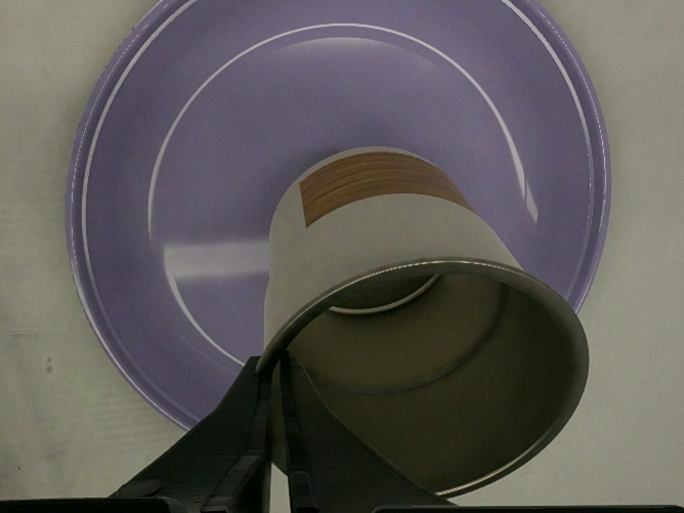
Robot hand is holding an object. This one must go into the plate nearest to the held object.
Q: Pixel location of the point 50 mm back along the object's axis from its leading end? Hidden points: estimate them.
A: (394, 328)

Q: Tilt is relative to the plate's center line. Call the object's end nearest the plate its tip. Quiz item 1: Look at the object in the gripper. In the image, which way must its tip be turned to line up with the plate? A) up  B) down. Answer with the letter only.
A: B

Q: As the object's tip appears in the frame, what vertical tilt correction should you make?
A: Tip tilted down

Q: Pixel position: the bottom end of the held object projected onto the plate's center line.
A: (356, 249)

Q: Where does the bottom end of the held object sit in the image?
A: (365, 237)

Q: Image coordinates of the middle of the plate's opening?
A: (351, 242)

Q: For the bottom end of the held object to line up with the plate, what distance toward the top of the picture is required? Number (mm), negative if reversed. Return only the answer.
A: -4.1

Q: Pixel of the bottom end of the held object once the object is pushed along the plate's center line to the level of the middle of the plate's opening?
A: (359, 230)

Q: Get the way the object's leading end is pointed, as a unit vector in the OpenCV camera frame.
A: [-0.07, -0.57, 0.82]

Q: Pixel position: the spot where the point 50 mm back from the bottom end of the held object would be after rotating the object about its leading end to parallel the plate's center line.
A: (410, 286)
